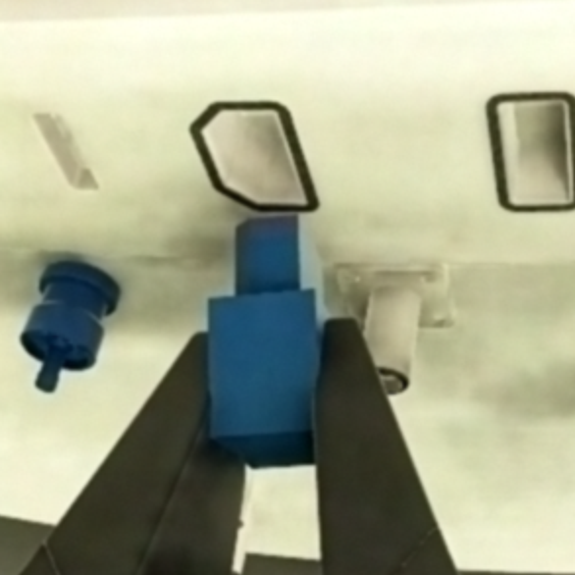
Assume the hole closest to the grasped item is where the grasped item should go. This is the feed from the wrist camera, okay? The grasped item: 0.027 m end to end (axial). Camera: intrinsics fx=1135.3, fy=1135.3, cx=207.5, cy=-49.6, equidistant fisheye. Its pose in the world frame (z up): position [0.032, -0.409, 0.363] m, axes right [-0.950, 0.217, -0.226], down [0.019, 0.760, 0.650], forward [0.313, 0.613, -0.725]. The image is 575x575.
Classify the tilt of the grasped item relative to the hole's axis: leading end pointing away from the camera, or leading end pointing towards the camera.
Towards

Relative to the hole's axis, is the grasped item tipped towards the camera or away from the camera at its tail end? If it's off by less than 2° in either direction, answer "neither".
Away

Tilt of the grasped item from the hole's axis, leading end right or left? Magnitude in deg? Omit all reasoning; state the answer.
Left, 14°

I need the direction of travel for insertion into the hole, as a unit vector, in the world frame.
[0.00, 0.00, -1.00]

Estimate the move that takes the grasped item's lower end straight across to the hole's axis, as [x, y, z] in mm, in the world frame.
[5.7, -0.9, 0.0]

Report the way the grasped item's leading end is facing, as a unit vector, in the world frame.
[0.17, -0.24, -0.95]

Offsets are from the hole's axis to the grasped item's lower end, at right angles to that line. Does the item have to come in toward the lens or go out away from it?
out

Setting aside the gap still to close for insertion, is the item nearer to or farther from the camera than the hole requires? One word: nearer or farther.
nearer

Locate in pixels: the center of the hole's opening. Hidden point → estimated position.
(253, 159)

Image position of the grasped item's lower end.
(278, 242)

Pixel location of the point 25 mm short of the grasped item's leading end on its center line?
(283, 438)

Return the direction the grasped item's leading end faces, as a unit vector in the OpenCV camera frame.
[0.00, -0.80, 0.60]

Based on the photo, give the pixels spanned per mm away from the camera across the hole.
4.6

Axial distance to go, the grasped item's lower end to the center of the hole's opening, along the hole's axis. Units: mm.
12.3 mm

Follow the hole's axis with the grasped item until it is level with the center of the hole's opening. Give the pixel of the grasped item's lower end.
(296, 165)

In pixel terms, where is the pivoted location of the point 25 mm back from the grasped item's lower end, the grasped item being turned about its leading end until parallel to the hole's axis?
(235, 420)
